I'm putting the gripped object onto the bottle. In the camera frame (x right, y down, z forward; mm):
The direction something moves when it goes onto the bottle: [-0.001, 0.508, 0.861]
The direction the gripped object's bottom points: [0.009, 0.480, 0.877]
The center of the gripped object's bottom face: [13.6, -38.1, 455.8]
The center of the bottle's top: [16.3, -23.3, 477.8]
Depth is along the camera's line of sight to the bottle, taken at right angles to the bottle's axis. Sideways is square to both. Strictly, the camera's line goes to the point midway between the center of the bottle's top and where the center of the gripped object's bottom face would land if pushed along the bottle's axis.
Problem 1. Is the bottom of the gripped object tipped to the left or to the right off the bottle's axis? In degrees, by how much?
right, 1°

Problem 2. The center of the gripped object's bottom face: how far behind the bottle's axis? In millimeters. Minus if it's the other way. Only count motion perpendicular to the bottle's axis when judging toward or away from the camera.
+1.4

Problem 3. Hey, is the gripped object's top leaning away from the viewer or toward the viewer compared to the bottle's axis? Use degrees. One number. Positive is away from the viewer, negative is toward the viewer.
-2

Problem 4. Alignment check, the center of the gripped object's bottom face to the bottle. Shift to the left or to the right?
right
